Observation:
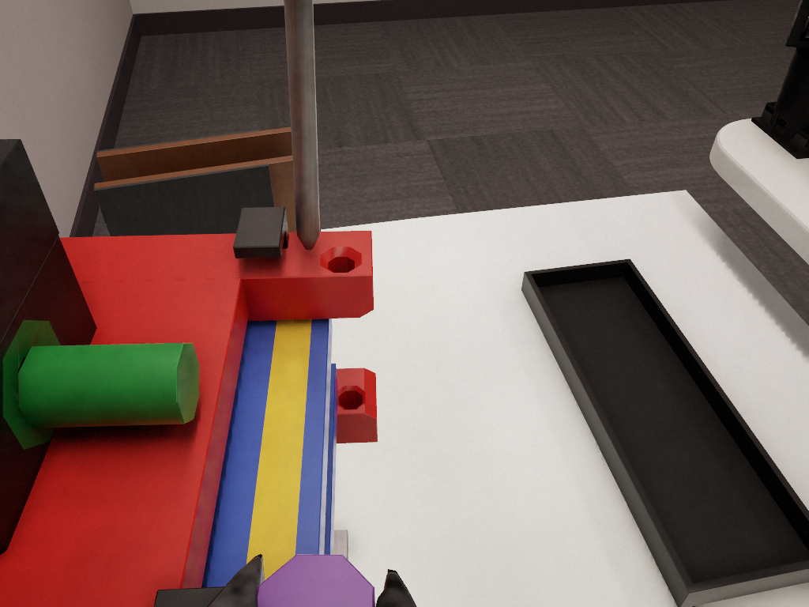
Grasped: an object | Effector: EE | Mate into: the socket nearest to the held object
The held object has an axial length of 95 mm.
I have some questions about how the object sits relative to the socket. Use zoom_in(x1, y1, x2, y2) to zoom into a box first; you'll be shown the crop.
zoom_in(210, 130, 380, 300)
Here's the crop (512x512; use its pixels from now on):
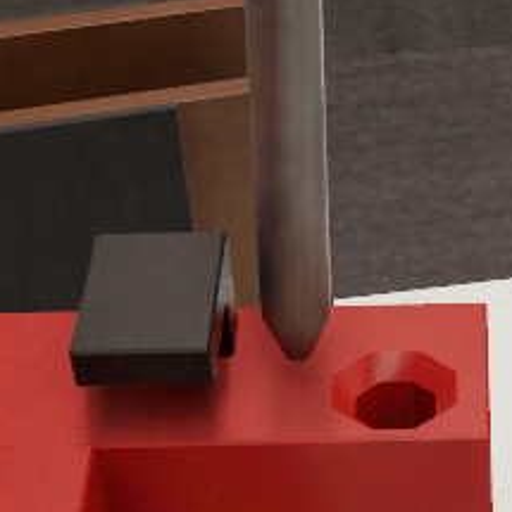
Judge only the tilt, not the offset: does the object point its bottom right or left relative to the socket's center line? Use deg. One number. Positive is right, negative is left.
-3
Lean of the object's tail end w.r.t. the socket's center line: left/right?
Right
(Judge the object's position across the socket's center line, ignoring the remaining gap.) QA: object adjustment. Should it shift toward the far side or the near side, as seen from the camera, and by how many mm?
Near side, 4 mm
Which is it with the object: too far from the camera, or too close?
Too far from the camera, 4 mm.
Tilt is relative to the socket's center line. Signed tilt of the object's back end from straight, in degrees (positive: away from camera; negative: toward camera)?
+3°
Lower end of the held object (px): [298, 357]
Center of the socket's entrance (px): [394, 389]
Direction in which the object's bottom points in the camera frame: [-0.05, 0.77, 0.63]
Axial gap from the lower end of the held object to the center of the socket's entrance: 0.1 cm
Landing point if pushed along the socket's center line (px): [299, 368]
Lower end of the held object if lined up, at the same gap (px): [393, 377]
